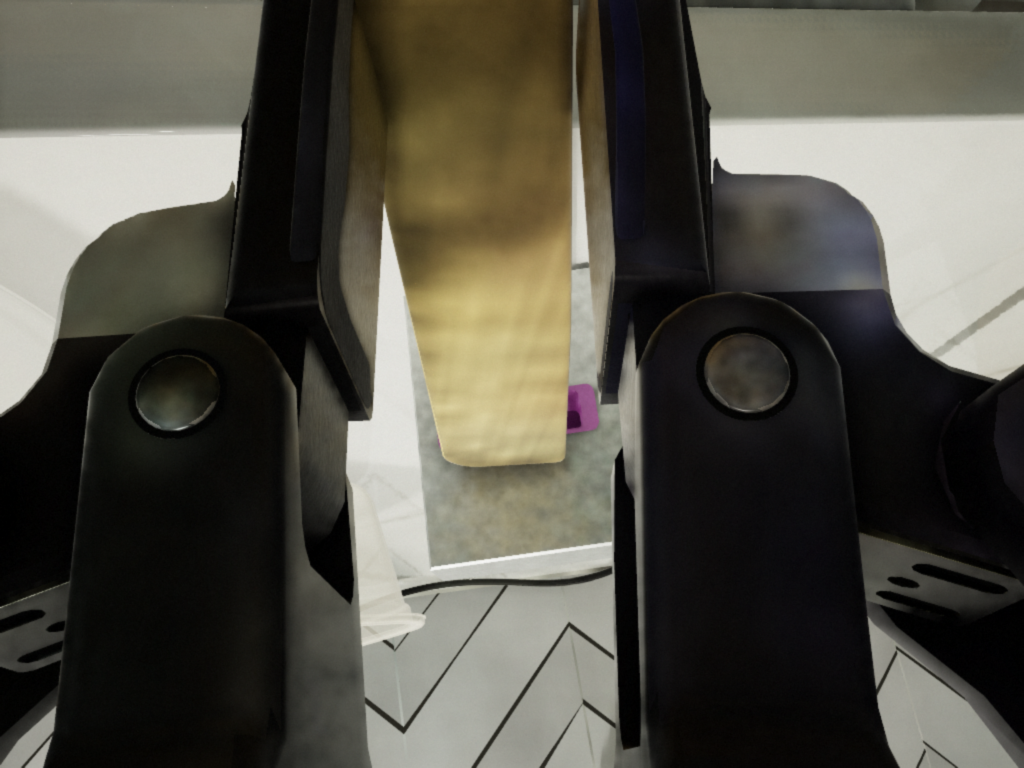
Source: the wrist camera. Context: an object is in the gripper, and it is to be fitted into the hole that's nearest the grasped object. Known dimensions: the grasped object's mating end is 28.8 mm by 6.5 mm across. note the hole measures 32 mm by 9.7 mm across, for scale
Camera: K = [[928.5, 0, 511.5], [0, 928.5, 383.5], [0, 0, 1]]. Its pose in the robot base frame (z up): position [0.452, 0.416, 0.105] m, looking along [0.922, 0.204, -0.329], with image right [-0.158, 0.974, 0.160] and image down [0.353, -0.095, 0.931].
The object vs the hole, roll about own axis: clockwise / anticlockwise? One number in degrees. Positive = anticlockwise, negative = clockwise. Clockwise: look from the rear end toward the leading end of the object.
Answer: -5
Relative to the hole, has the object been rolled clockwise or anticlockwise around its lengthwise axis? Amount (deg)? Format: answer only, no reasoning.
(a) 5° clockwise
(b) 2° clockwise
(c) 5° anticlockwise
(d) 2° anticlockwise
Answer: a
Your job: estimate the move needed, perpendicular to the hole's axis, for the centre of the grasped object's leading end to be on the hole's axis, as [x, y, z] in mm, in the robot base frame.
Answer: [-1.1, 4.5, -8.8]
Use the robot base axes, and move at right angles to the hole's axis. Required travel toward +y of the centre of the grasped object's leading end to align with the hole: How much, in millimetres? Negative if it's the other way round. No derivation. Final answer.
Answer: 4
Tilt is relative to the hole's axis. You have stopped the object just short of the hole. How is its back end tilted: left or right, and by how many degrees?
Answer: Right, 5°
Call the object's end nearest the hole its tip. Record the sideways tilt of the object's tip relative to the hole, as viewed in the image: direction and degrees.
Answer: Left, 5°
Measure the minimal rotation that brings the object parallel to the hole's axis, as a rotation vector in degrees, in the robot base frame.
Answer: [0, 0, 5]
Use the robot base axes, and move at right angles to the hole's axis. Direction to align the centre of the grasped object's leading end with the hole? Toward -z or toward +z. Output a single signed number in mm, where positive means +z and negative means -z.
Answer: -9
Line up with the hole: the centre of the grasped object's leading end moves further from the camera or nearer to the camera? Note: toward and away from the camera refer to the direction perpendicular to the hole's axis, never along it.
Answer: further
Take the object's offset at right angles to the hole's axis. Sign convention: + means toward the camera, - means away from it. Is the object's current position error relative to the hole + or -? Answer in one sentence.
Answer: The error is +.
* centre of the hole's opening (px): [516, 417]
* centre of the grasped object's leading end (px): [503, 454]
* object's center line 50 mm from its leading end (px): [501, 386]
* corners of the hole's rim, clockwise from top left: [449, 408], [577, 389], [583, 426], [454, 445]
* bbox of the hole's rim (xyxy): [449, 389, 583, 445]
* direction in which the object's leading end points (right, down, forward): [0.00, 0.33, 0.94]
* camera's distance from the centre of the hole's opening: 22.8 cm
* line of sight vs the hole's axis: 17°
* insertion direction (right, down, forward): [0.08, 0.32, 0.94]
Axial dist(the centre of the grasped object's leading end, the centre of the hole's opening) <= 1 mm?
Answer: yes
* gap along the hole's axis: 1 mm
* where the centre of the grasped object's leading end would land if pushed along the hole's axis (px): [503, 455]
